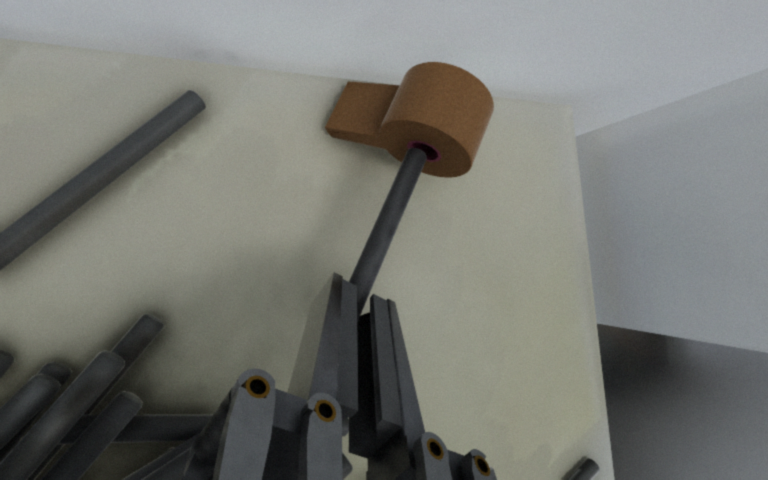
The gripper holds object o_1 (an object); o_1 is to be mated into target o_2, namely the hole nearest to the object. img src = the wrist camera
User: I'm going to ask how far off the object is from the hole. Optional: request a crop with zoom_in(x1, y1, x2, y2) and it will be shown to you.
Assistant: zoom_in(370, 100, 470, 200)
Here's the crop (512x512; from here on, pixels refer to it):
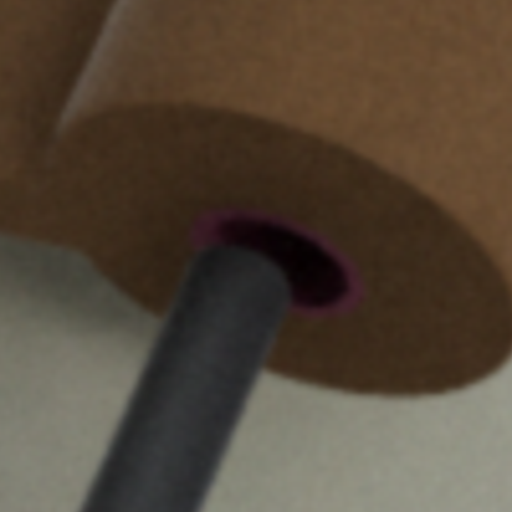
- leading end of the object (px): [244, 270]
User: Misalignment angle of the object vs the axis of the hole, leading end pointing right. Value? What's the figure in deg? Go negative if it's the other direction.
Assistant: 0
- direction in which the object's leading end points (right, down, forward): [0.38, -0.88, 0.28]
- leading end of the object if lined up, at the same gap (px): [269, 279]
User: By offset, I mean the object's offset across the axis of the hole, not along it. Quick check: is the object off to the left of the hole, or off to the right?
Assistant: It's off to the left.
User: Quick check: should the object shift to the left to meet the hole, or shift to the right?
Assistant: It should shift to the right.
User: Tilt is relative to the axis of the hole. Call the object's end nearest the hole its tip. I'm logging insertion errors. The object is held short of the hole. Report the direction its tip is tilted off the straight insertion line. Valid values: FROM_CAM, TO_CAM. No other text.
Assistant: FROM_CAM
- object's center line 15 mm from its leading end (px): [191, 393]
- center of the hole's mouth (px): [276, 264]
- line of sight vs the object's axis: 60 degrees
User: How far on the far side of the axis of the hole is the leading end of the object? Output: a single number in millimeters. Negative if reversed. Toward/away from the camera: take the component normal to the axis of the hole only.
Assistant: +0.3
